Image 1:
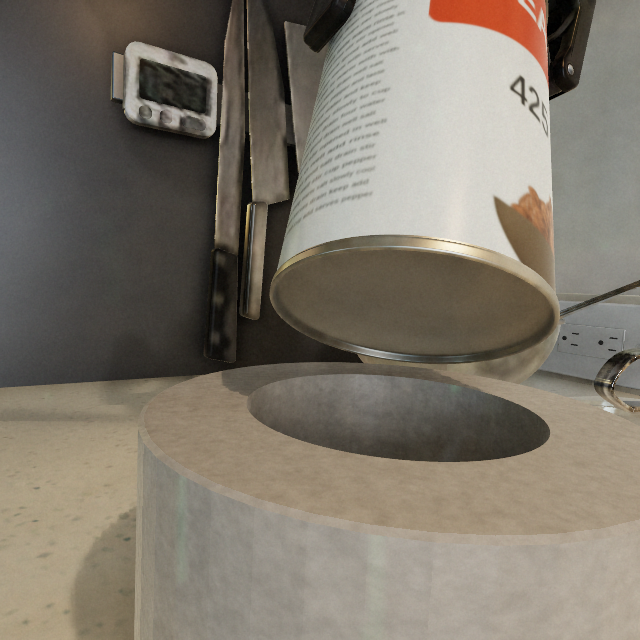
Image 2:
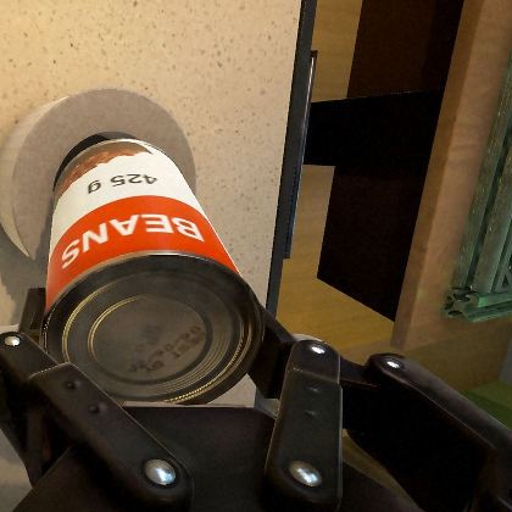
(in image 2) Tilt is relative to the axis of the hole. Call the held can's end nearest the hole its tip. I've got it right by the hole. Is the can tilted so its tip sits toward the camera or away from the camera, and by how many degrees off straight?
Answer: Tip away from the camera, 15°
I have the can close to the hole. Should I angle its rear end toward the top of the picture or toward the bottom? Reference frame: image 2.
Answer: Top
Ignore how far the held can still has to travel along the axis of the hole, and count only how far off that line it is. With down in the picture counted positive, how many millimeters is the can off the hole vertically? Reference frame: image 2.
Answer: 3.8 mm
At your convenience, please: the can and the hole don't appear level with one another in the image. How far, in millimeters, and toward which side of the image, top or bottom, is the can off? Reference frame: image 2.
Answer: Toward the bottom, 3.8 mm
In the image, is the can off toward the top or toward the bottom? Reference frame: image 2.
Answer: Bottom
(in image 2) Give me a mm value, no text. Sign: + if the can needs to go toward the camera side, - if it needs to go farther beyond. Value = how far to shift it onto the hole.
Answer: -4.4
